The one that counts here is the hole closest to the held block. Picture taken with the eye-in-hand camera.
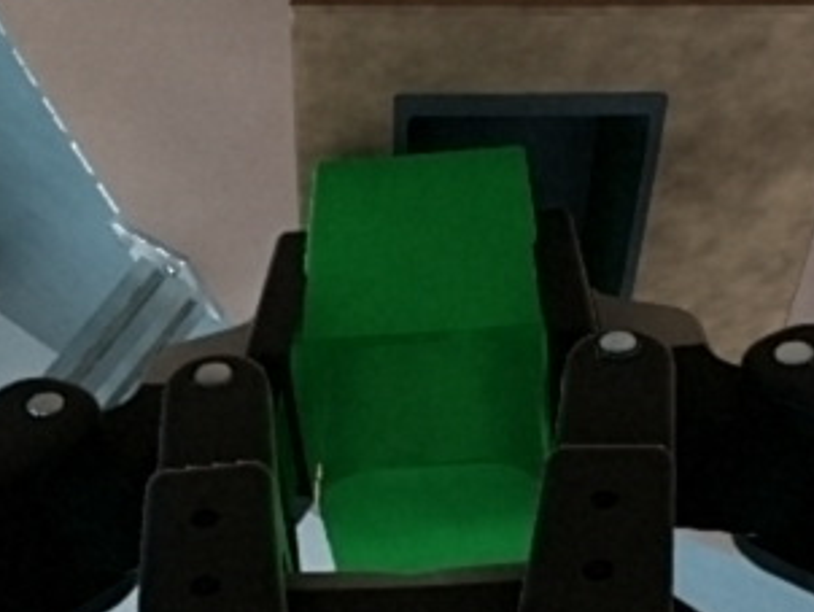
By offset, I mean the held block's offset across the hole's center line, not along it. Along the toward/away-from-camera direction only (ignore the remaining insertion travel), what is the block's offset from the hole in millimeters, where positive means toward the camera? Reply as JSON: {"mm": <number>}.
{"mm": -1.6}

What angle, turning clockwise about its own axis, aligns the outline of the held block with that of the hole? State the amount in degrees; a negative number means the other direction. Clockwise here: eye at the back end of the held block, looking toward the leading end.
6

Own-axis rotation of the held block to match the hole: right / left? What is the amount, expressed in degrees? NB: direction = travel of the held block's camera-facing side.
right, 6°

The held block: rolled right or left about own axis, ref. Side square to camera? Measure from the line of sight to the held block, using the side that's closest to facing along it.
left
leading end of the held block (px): (435, 301)
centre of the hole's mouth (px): (515, 280)
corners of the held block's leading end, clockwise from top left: (313, 160), (523, 143), (535, 413), (363, 425)
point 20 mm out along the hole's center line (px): (526, 370)
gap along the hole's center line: 1.7 mm
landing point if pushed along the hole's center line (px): (435, 294)
